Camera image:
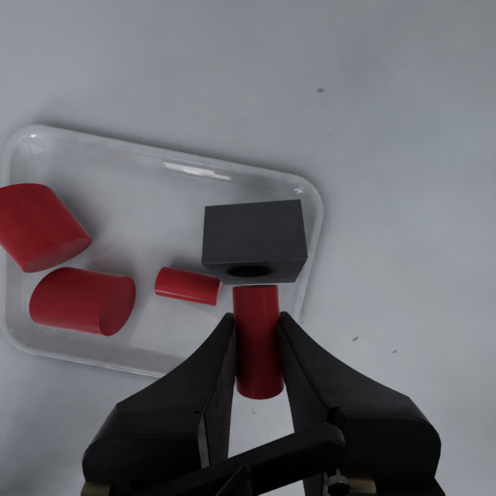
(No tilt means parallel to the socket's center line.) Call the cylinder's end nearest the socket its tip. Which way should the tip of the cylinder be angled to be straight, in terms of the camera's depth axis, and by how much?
Away from the camera, 14°
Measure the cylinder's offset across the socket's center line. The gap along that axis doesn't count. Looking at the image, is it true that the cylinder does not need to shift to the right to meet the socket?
Yes
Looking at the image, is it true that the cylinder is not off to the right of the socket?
No
